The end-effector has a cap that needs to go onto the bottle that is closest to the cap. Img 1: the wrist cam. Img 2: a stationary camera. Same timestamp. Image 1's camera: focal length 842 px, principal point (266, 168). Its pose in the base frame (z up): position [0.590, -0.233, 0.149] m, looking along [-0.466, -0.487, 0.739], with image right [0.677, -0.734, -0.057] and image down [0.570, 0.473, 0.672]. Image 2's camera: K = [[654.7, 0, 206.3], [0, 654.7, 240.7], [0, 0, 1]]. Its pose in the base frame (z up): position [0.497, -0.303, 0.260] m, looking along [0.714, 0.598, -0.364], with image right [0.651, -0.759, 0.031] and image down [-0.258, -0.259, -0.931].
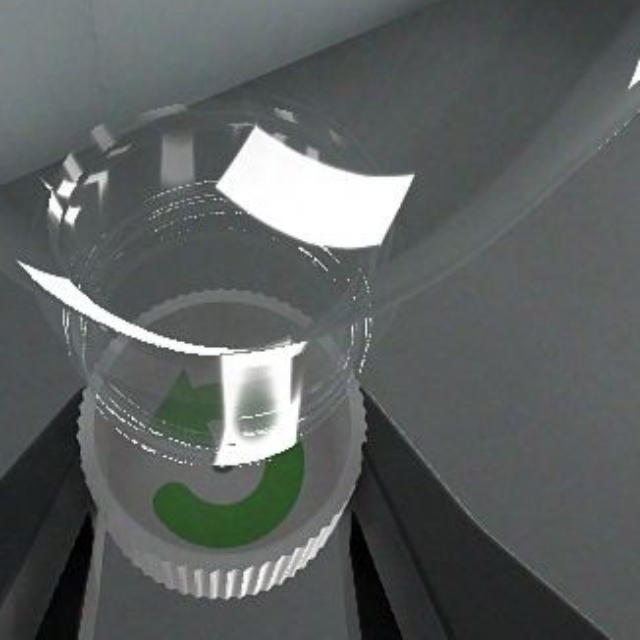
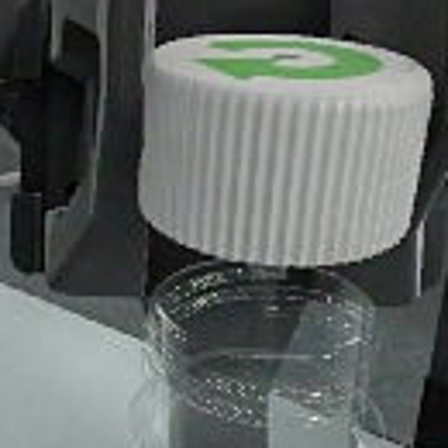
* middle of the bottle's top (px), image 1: (219, 336)
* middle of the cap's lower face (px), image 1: (223, 416)
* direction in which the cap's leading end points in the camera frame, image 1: [0.05, -0.60, -0.80]
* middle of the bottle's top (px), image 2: (263, 299)
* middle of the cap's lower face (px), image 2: (272, 202)
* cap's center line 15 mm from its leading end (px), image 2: (284, 75)
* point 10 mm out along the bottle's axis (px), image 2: (268, 221)
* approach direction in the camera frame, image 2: [-0.03, 0.93, 0.36]
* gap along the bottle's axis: 11.4 mm
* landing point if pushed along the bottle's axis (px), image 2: (266, 288)
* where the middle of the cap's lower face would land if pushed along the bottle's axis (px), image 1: (225, 364)

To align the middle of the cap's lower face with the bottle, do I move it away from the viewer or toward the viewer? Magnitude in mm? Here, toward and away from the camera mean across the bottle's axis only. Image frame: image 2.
toward, 3.2 mm

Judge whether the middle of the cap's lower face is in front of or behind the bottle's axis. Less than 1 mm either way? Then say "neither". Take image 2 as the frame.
behind

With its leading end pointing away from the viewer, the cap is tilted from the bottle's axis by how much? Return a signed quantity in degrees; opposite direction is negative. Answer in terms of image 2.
5

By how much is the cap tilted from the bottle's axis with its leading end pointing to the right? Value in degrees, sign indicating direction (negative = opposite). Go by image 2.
-1

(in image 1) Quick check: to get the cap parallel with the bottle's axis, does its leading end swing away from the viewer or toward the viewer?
away
